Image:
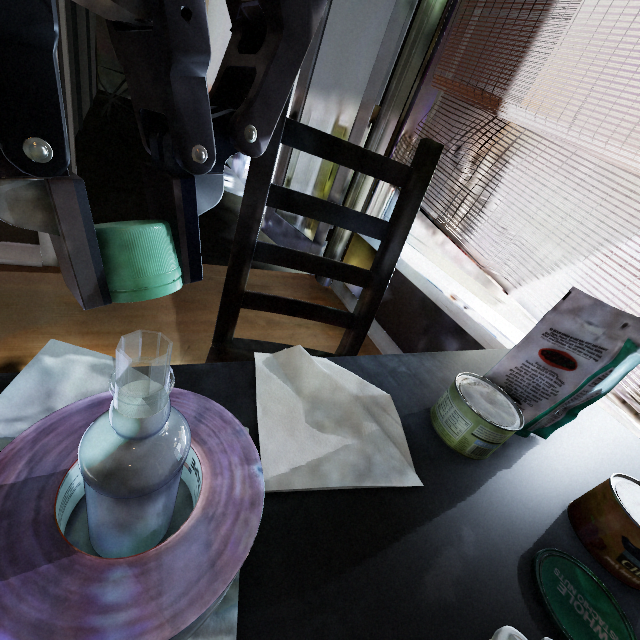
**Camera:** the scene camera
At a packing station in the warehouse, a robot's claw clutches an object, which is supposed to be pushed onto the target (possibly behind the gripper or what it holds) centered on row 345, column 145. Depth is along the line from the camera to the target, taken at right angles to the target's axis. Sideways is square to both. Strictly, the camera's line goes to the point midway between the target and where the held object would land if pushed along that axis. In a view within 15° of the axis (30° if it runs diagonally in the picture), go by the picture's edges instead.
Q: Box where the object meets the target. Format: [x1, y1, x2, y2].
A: [0, 220, 280, 500]
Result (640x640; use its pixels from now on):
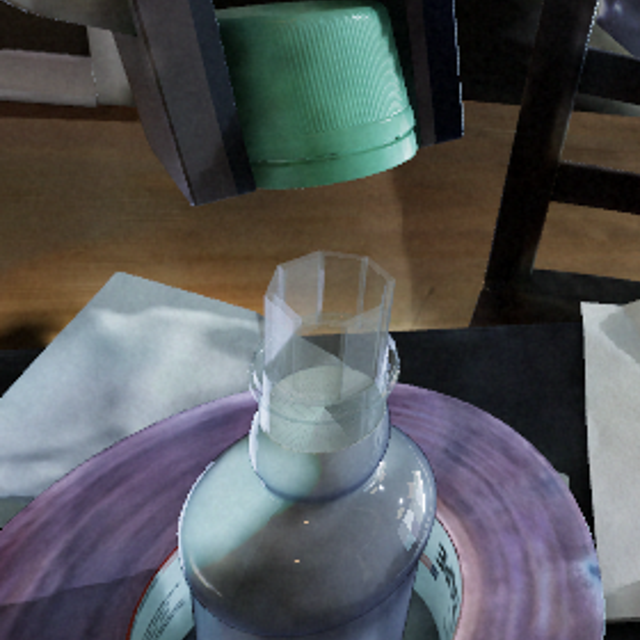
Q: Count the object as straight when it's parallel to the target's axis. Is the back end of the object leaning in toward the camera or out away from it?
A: away
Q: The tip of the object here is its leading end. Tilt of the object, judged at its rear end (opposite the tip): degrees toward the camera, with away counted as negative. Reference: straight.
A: -19°
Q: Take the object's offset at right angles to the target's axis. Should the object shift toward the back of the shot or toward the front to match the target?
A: Toward the back
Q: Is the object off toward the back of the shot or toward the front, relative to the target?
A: Toward the front
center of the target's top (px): [333, 286]
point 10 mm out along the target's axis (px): [336, 242]
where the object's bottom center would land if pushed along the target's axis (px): [321, 300]
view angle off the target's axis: 48 degrees
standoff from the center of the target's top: 29 mm
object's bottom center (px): [330, 161]
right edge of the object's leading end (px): [417, 148]
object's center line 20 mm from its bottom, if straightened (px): [337, 41]
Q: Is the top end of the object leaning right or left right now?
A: Left
